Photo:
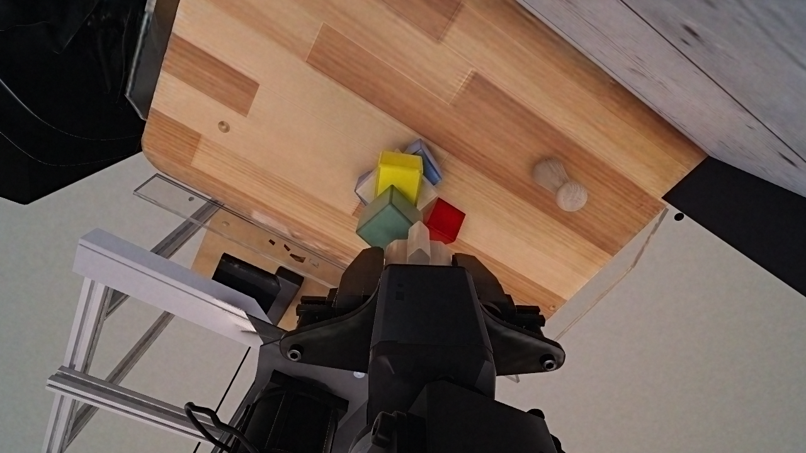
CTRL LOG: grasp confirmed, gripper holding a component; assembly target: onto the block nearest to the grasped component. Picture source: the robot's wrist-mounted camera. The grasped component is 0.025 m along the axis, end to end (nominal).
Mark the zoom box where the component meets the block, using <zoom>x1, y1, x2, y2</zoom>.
<zoom>340, 130, 550, 340</zoom>
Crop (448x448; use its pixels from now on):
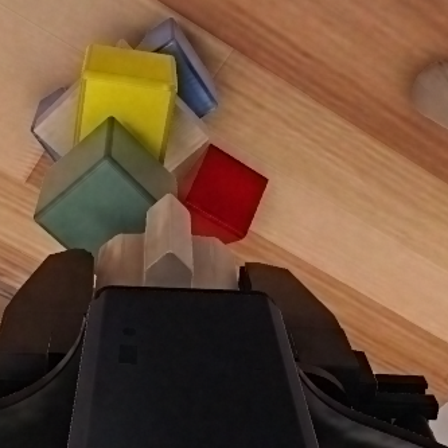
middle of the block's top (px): [106, 223]
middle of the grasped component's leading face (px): [166, 251]
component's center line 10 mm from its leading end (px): [166, 275]
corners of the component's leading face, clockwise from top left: [96, 249], [169, 191], [236, 254], [162, 307]
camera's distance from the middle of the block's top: 21.7 cm
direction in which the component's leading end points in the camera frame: [0.03, -0.51, 0.86]
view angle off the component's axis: 34°
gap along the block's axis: 19.3 mm
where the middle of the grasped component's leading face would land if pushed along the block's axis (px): [165, 214]

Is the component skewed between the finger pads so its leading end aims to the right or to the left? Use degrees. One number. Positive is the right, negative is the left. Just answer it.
0

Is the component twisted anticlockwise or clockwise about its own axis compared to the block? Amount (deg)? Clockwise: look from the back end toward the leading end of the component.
0°

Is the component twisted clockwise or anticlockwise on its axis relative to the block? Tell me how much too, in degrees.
0°

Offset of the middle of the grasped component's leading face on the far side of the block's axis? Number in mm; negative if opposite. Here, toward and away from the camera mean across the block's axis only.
-3.7

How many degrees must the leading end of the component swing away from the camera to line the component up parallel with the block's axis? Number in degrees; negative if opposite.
+2
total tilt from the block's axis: 2°
